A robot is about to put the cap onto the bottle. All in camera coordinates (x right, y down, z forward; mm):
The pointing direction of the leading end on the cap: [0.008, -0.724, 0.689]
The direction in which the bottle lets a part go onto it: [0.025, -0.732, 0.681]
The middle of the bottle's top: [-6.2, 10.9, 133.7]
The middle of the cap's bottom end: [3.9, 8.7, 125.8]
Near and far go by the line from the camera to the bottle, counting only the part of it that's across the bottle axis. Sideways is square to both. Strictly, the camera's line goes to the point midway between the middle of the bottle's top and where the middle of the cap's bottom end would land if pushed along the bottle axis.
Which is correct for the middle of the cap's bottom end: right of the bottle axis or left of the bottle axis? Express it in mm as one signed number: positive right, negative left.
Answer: 9.9
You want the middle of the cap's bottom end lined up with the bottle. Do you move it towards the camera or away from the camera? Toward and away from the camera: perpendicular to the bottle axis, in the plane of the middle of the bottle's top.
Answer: Away
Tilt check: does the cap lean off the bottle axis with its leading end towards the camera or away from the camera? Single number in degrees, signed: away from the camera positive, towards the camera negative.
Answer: 1
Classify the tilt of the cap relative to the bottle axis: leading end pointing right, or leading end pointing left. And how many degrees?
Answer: Left, 1°
